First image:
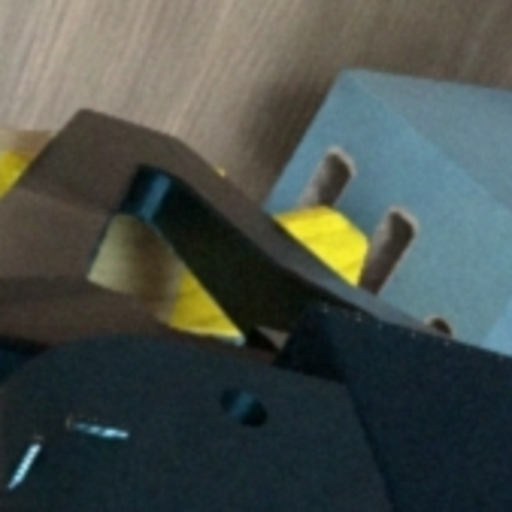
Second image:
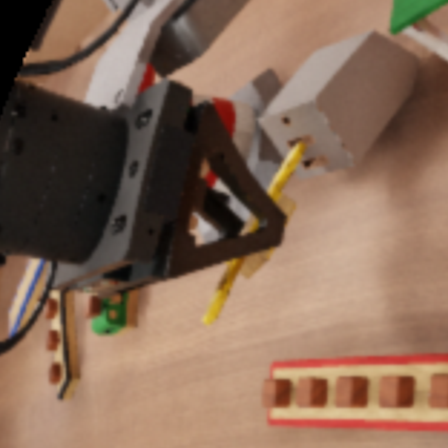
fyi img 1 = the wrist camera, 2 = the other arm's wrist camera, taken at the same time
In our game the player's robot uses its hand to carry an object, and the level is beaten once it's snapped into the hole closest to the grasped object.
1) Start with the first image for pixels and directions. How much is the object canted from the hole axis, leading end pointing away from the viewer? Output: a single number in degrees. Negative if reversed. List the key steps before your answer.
If it were straight, the object would be seen about 37° from end-on
It's seen about 42° from end-on
Its back end leans 42 - 37 = 5° away from the viewer, so its leading end points toward the viewer
Final answer: -5

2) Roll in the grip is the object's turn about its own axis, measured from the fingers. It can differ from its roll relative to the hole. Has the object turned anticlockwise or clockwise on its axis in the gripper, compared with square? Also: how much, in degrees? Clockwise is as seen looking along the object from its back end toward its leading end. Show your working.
Across its leading end, its midline runs from (339,315) to (362,230)
Square in the fingers, that would run from (329,308) to (371,238)
So it's rolled about 18° anticlockwise
Final answer: Anticlockwise, 18°

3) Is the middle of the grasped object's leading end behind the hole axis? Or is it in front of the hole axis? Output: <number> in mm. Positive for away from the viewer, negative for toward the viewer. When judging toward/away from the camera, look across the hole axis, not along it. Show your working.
The first image: leading end at (350,273), hole at (371,273)
The second image: leading end at (300,148), hole at (300,142)
Let g be the gap along the axis, d the offset away from the first image's camera, and s the offset downward in the first image
s ≈ -0.2 mm
In the first image it looks 3.0 mm out along the axis: 0.59 g + 0.81 d = 3.0
In the second image it looks 2.2 mm out along the axis: 0.86 g - 0.17 d - 0.48 s = 2.2
Solving: g = 2.8 mm, d = 1.7 mm
Final answer: 1.7

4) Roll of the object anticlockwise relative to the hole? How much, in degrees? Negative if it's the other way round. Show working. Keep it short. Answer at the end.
Across its leading end, its midline runs from (339,315) to (362,230)
Matched to the hole, that would run from (330,308) to (371,237)
So it's rolled about 18° anticlockwise
Final answer: 18
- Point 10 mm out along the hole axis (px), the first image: (330,276)
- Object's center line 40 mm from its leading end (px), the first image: (141,282)
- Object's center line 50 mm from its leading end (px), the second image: (251,232)
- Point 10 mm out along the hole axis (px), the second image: (289,157)
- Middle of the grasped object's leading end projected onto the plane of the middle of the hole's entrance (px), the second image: (303,143)
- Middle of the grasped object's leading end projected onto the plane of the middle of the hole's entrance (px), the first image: (361,272)
